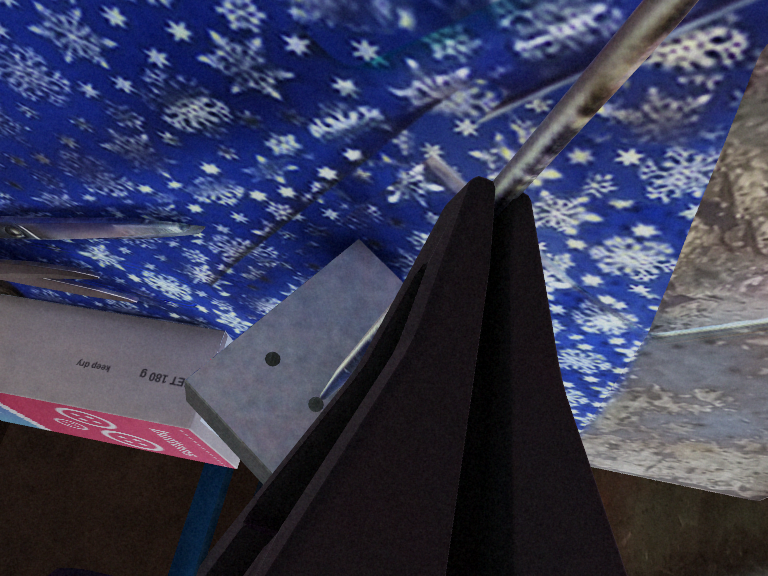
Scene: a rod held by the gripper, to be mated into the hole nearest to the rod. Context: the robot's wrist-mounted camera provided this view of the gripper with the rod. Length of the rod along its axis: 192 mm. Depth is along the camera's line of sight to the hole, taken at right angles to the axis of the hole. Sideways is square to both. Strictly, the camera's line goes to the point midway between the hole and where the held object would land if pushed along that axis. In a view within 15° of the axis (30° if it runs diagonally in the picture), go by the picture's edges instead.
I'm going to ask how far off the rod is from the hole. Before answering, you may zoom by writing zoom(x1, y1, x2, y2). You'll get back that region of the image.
zoom(260, 360, 360, 460)
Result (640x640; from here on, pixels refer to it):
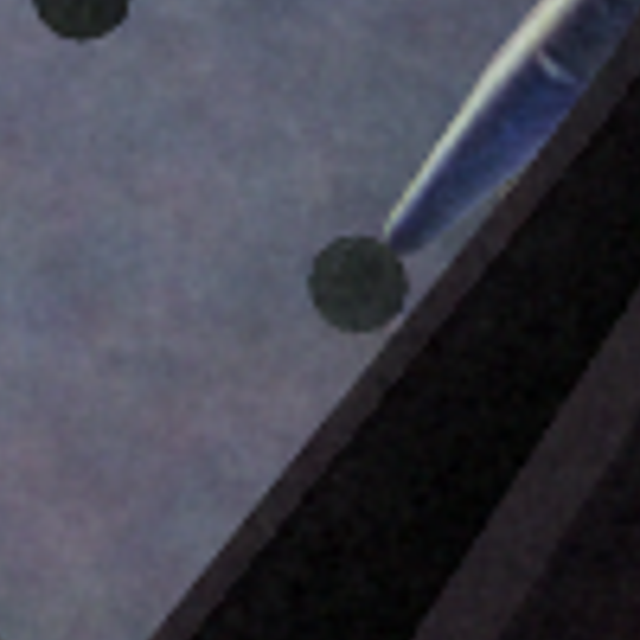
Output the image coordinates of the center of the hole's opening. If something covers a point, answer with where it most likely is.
(358, 283)
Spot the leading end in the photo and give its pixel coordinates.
(401, 241)
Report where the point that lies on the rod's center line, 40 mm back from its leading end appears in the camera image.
(590, 25)
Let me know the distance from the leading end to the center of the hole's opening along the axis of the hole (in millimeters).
2.4 mm
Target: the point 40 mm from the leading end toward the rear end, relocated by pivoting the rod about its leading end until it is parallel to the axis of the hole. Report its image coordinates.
(542, 9)
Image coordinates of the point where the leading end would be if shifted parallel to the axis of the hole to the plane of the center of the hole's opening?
(394, 252)
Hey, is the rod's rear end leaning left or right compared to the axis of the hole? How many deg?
Right, 3 degrees
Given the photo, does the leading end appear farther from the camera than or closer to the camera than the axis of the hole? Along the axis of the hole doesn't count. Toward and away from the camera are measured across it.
Farther
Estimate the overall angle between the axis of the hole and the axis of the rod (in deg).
3 degrees
